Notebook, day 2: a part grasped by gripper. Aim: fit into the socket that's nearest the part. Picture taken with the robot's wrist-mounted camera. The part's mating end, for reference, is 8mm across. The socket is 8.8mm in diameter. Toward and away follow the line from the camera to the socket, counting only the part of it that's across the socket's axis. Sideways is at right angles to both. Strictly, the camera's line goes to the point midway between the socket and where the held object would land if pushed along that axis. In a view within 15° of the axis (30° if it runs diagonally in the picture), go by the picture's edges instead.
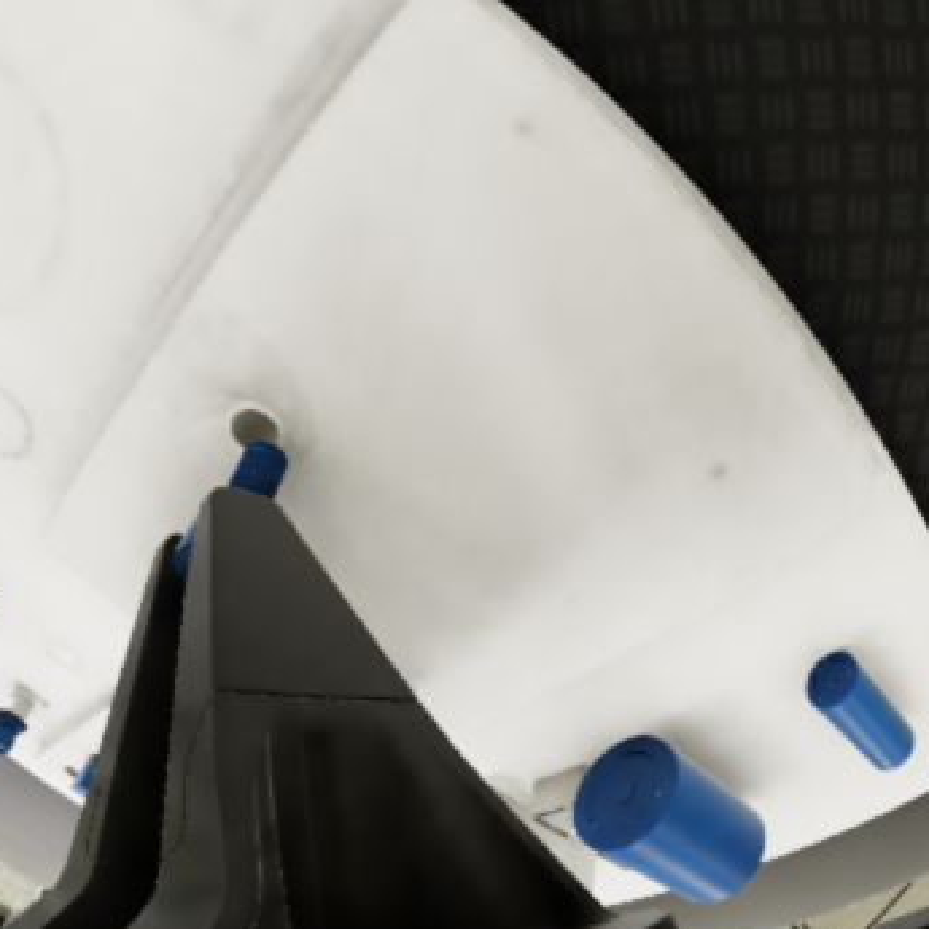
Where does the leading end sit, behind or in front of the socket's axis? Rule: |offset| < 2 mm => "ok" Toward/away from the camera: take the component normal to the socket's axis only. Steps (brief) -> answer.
Leading end at (265, 458), socket at (254, 432)
Gap along the axis ≈ 1.4 mm
Pushed straight in, it lands at (268, 454)
Its miss has a component of 11.0 px away from the viewer
Scale that way ≈ 4.34 px/mm
Offset = 11.0 / 4.34 = 2.5 mm
Answer: Behind
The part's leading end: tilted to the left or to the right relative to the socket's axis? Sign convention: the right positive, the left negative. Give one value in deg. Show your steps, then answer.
Leading end at (265, 458)
10 mm back along its center line: (249, 495)
If it were straight, that would be at (244, 493)
The difference has a component of 5.0 px to the right
At about 6.12 px/mm, that's 5.0 / 6.12 = 0.8 mm
Its back end leans asin(0.8 / 10) = 5° that way, so its leading end points to the left
Answer: -5
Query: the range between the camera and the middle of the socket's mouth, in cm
11.6 cm
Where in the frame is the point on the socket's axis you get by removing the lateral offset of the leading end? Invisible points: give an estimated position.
(251, 436)
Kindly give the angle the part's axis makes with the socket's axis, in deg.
5°
